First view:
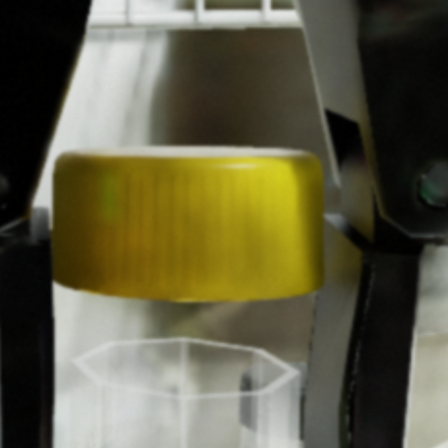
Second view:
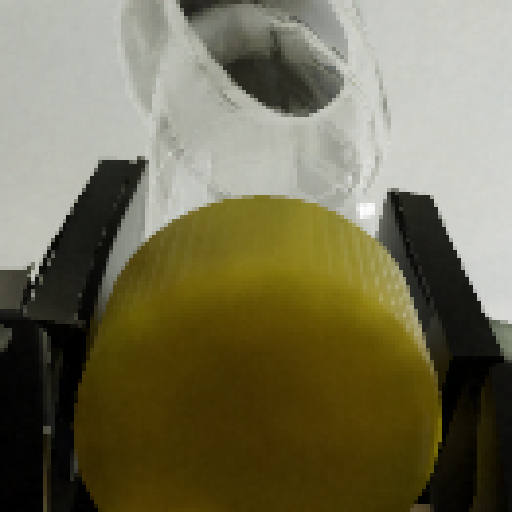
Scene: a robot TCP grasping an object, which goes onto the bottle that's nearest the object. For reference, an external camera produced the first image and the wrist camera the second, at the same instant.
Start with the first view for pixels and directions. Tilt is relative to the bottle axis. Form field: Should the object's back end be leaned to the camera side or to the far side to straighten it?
The back end should be leaned 3° to the camera side.

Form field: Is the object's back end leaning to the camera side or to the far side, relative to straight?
The back end leans 3° to the far side.

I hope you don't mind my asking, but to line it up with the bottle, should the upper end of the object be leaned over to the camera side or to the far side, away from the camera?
Camera side
